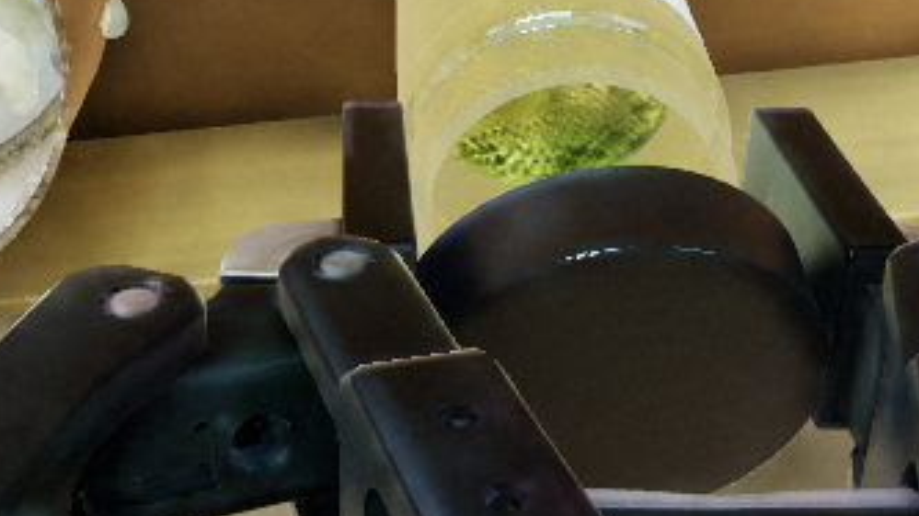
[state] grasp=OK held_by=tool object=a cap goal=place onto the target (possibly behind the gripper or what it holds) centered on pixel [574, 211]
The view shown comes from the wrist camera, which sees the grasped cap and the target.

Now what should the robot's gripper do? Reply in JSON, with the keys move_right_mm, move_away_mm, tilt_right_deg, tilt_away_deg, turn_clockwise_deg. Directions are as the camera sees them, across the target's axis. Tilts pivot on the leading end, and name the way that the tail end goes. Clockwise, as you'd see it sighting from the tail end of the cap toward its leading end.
{"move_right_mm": -0.3, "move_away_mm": -2.9, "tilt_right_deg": -1, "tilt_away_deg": -11, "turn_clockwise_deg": 0}
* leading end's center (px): (598, 312)
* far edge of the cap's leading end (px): (621, 431)
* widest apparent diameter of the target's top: 331 px
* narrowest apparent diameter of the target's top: 270 px
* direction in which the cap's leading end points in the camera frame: [-0.06, -0.67, 0.74]
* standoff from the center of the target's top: 15.6 mm
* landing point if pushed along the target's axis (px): (581, 230)
